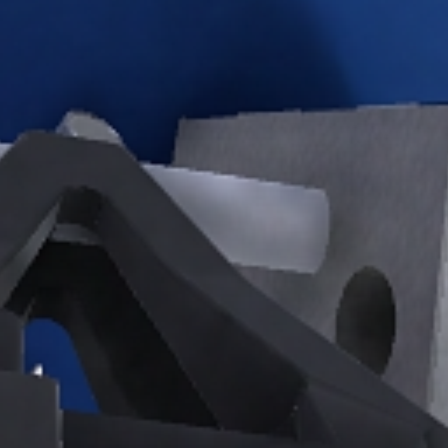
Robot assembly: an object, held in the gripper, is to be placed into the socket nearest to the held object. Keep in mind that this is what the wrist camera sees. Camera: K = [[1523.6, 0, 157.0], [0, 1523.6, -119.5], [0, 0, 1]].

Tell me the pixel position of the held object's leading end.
[315, 231]
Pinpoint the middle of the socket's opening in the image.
[364, 327]
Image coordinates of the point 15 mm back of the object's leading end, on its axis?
[211, 217]
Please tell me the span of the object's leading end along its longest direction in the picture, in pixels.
84 px
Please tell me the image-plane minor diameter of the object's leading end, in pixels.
26 px
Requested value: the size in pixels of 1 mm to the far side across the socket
4.0
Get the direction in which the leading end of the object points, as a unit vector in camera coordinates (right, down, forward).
[0.97, 0.17, 0.19]
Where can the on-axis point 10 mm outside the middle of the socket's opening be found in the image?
[296, 317]
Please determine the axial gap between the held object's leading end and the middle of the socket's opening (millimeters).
1.9 mm
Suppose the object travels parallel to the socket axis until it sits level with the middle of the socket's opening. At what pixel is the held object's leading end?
[328, 233]
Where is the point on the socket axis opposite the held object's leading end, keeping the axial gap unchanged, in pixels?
[351, 325]
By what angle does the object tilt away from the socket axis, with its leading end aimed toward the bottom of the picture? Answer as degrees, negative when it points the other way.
-1
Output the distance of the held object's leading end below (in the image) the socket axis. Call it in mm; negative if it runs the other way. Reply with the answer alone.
-11.3
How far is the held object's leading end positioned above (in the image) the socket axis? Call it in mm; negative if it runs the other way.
11.3
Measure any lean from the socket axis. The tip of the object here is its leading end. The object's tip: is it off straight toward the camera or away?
Toward, by 10°.
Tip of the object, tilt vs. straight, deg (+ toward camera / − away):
10°
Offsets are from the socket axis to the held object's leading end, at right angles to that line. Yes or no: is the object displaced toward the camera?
No
